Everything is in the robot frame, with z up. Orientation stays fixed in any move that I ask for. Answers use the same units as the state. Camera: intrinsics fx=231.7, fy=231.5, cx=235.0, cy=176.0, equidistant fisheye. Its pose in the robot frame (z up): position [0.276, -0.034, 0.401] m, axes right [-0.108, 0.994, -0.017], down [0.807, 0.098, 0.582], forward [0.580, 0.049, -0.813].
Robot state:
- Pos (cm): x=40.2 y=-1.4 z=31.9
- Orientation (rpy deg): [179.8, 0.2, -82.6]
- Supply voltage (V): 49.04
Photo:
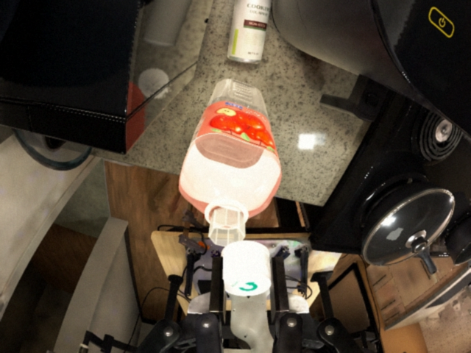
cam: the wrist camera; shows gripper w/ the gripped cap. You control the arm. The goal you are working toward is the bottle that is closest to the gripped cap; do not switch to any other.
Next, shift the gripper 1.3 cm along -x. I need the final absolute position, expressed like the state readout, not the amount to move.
x=38.9 y=-1.4 z=31.9
